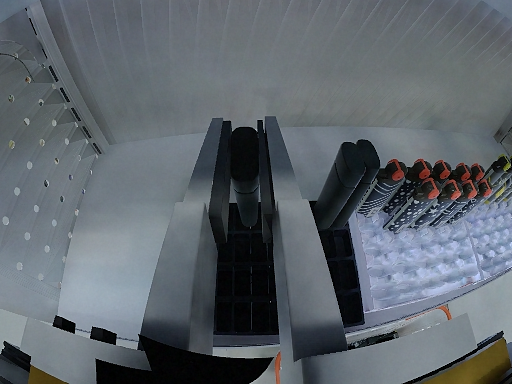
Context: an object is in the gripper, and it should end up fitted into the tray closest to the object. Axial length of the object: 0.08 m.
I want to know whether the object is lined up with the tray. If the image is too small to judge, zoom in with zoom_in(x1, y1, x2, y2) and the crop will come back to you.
zoom_in(110, 20, 370, 280)
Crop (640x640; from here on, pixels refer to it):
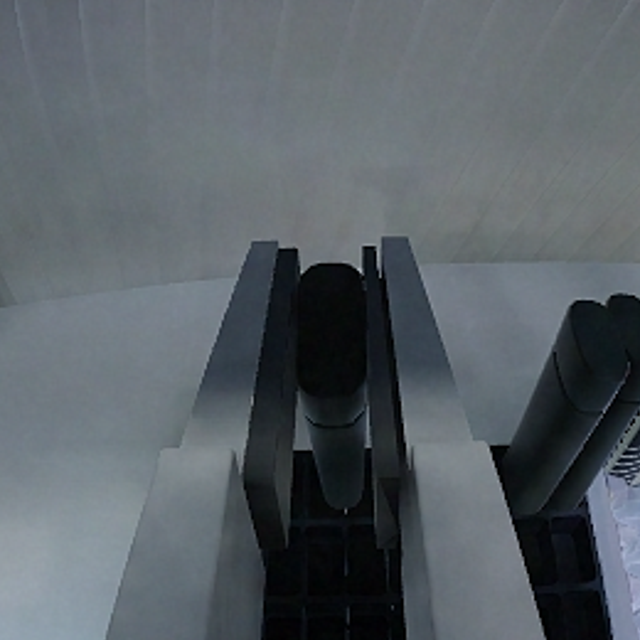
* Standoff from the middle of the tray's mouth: 15.3 mm

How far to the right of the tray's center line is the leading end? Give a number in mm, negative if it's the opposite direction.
-0.4

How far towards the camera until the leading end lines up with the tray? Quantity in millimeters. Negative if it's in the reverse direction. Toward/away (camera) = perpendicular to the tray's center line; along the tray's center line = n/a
-3.1

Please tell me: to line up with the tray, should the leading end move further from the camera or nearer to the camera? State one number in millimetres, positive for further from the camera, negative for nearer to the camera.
3.1
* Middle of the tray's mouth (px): (345, 485)
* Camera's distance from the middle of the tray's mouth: 17.2 cm
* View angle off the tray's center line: 28°
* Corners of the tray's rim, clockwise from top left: (192, 456), (501, 449), (510, 512), (183, 519)
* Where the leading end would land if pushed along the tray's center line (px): (345, 495)

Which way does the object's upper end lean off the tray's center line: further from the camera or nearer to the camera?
Nearer

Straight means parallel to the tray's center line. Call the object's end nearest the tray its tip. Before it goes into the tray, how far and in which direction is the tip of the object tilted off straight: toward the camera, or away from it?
14° away from the camera
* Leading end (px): (342, 469)
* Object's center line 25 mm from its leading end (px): (340, 441)
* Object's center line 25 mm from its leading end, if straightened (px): (338, 416)
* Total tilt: 14°
